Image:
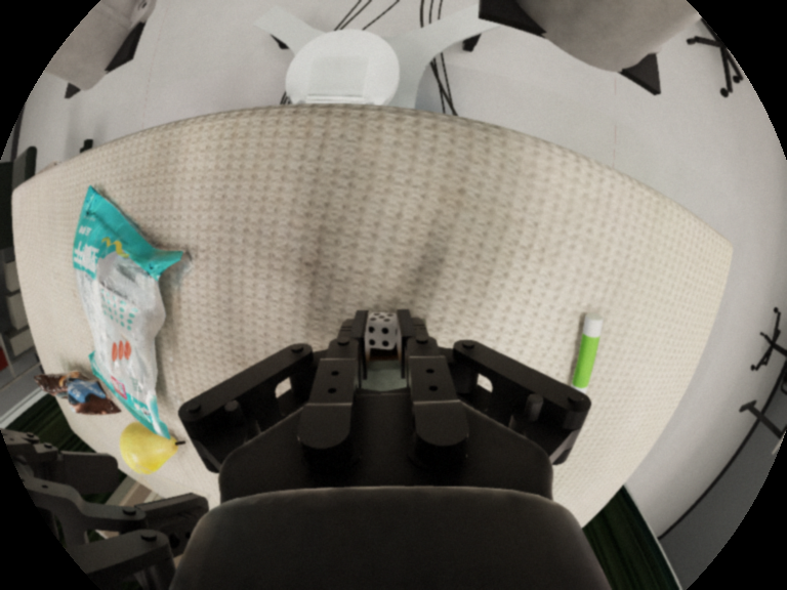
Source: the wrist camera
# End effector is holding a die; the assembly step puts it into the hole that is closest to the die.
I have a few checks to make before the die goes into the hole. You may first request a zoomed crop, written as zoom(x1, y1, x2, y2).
zoom(330, 290, 440, 400)
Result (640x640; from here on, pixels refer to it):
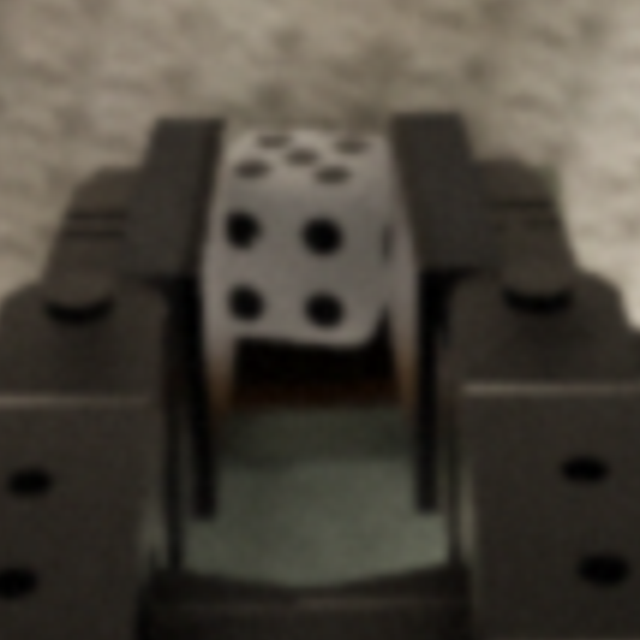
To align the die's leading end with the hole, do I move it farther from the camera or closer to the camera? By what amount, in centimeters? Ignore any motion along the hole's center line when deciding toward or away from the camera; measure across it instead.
Closer, 0.04 cm
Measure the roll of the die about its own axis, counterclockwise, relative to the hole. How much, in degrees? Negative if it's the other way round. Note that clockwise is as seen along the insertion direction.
-9.7
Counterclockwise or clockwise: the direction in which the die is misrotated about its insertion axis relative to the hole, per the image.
clockwise
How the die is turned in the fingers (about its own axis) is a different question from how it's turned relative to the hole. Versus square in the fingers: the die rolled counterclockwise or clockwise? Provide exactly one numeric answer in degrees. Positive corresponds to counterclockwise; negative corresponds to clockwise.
-14.1
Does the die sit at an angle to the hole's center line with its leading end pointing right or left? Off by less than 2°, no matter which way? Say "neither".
Left
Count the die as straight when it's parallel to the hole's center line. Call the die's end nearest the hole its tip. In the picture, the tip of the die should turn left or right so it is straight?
right
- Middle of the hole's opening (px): (306, 349)
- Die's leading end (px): (306, 309)
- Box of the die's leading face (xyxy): [205, 269, 402, 355]
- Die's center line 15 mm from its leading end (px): (302, 165)
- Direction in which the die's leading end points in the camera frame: [0.01, 0.95, 0.30]
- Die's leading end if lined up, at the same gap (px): (302, 312)
